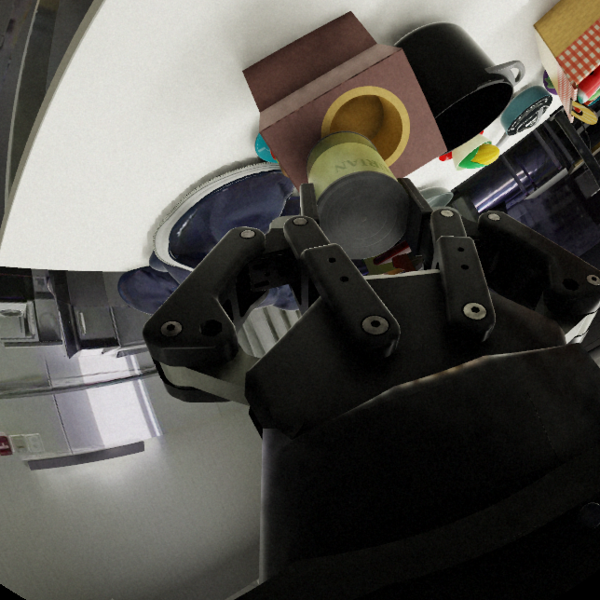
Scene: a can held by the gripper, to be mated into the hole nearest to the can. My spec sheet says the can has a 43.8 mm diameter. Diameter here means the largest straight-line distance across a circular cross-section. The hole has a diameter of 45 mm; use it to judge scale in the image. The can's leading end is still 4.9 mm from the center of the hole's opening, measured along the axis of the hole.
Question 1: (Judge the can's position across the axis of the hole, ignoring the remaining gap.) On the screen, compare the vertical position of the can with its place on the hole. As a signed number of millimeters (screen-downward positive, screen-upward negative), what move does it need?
-19.1 mm
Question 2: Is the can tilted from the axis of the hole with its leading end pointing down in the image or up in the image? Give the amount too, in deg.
0°
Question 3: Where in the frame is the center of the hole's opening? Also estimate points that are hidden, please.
(367, 132)
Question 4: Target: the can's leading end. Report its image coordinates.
(343, 166)
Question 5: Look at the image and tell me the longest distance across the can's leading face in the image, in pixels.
74 px
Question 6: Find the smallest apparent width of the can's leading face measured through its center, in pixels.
68 px
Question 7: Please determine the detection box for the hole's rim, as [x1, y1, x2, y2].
[329, 94, 402, 167]
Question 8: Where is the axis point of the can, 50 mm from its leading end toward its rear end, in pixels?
(358, 207)
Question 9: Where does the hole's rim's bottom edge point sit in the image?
(364, 167)
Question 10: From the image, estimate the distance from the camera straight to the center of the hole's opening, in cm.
21.3 cm
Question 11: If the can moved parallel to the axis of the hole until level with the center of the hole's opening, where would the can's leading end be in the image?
(341, 163)
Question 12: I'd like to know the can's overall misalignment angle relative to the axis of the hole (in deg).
3°
